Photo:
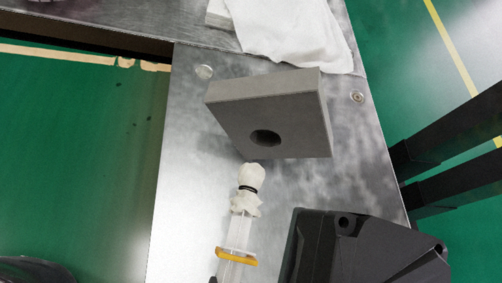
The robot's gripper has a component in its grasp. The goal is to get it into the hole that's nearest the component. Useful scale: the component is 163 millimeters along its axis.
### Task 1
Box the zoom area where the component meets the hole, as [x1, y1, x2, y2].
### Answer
[150, 103, 330, 283]
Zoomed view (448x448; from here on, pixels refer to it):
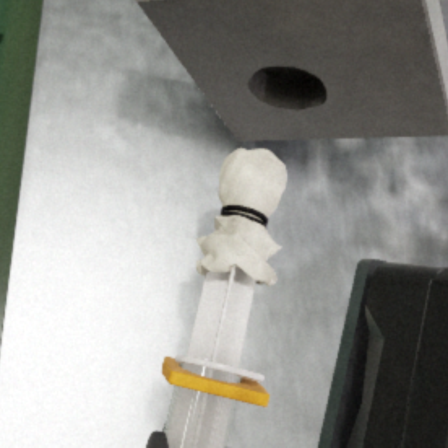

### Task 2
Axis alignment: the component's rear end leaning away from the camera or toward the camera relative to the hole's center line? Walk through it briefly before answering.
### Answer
Leading end at (260, 152)
50 mm back along its center line: (221, 328)
If it were straight, that would be at (230, 326)
The difference has a component of 5.3 px away from the camera
At about 0.88 px/mm, that's 5.3 / 0.88 = 6.0 mm
Its rear end leans asin(6.0 / 50) = 7° that way, so its leading end points toward the camera
Final answer: away

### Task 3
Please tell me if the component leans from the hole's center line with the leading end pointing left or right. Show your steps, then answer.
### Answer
Leading end at (260, 152)
50 mm back along its center line: (221, 328)
If it were straight, that would be at (230, 326)
The difference has a component of 8.8 px left
At about 3.85 px/mm, that's 8.8 / 3.85 = 2.3 mm
Its rear end leans asin(2.3 / 50) = 3° that way, so its leading end points right
Final answer: right

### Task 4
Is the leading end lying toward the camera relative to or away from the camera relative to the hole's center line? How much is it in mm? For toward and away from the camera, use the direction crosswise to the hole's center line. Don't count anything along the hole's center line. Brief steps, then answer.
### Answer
Leading end at (260, 152), hole at (287, 89)
Gap along the axis ≈ 23.4 mm
Pushed straight in, it lands at (271, 85)
Its miss has a component of 0.9 px toward the camera
Scale that way ≈ 1.71 px/mm
Offset = 0.9 / 1.71 = 0.5 mm
Final answer: 0.5 mm toward

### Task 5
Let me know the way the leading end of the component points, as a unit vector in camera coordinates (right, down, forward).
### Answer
[0.21, -0.89, 0.40]

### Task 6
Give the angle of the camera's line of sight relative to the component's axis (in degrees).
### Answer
71

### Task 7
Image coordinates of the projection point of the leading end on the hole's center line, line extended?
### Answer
(277, 156)

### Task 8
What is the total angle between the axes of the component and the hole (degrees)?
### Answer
7
